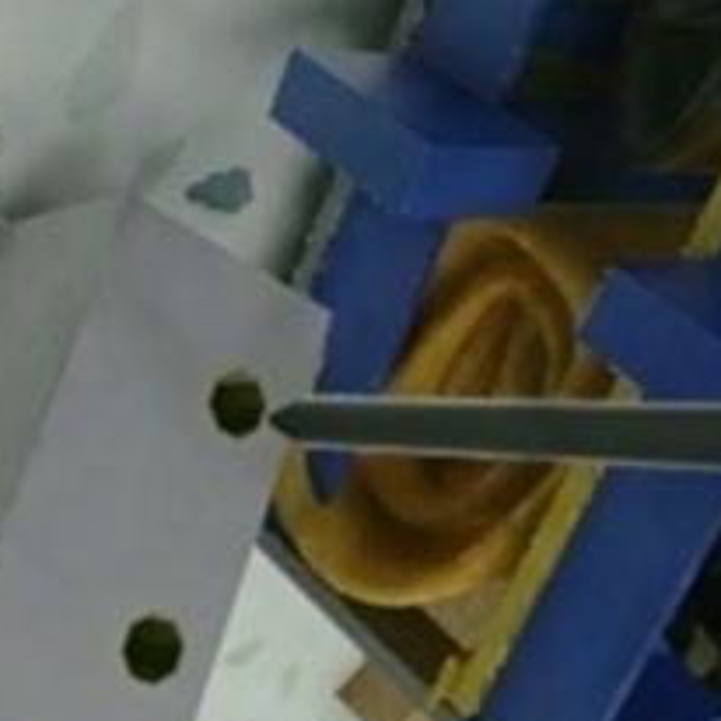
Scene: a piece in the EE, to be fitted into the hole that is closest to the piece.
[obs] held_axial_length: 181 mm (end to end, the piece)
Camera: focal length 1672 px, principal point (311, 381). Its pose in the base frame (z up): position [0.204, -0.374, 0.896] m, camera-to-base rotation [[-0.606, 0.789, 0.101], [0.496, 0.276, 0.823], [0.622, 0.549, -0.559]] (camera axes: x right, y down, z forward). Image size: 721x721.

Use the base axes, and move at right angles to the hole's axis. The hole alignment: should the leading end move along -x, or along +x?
-x
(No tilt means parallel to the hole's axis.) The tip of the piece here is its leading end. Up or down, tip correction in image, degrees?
Down 3.2°
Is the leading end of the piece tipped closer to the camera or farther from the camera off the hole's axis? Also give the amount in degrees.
Closer, 1.4°
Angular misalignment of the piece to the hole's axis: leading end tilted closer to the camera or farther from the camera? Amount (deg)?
Closer, 1.4°
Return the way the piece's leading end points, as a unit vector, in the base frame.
[0.45, 0.34, -0.83]
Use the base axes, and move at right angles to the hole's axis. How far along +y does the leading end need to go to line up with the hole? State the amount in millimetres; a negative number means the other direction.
2
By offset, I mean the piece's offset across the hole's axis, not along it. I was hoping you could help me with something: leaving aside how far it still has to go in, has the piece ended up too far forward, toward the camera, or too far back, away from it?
forward
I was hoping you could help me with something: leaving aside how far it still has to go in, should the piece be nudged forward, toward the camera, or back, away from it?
back
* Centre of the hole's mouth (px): (238, 404)
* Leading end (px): (272, 420)
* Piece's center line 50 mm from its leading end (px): (549, 430)
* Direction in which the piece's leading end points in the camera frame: [-0.62, 0.00, 0.79]
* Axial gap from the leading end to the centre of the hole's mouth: 13 mm
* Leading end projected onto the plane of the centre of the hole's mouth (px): (219, 423)
